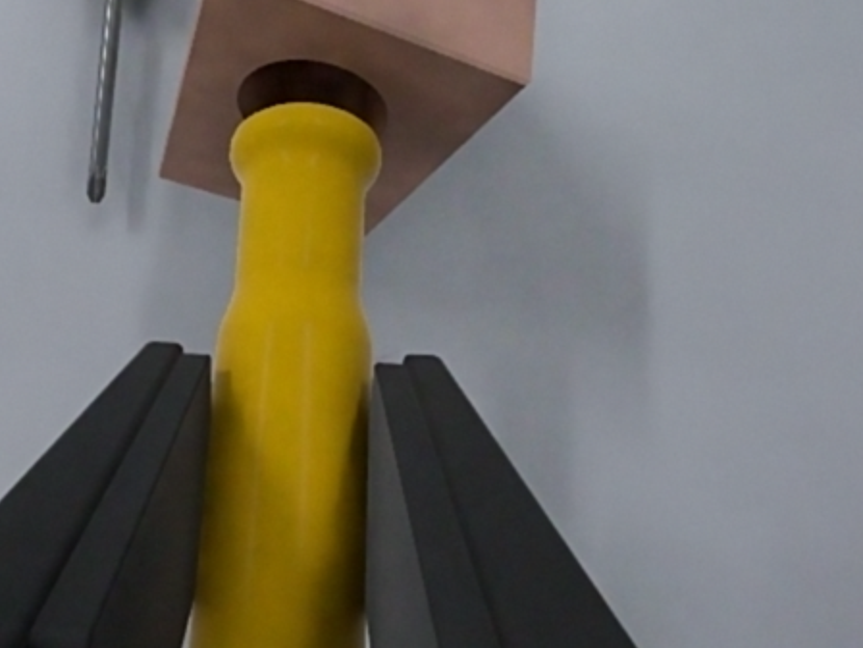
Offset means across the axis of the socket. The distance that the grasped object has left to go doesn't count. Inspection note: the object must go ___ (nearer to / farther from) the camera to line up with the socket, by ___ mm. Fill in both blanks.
Farther from, 1.8 mm
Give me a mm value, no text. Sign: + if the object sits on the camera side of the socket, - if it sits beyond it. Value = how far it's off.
1.8
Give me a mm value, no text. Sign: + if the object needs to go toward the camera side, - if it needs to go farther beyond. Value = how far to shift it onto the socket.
-1.8
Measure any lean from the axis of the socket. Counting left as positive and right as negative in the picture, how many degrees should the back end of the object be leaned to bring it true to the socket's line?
6°
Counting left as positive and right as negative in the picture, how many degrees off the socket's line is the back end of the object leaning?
-6°
